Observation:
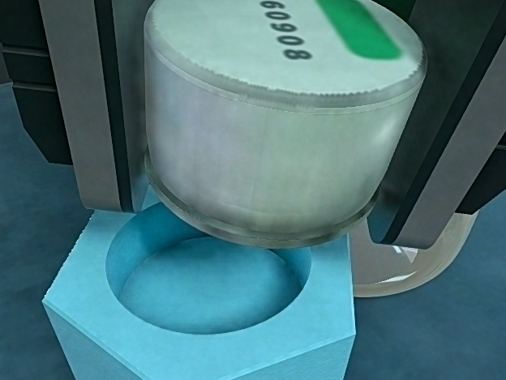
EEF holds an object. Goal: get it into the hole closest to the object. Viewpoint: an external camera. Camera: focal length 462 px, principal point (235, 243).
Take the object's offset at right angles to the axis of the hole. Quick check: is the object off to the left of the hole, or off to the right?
It's off to the right.
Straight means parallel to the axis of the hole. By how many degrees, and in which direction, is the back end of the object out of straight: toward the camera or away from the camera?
6°, toward the camera
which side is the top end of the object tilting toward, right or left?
right
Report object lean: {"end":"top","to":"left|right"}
{"end":"top","to":"right"}
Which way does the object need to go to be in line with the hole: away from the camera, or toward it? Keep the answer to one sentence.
It needs to go away from the camera.
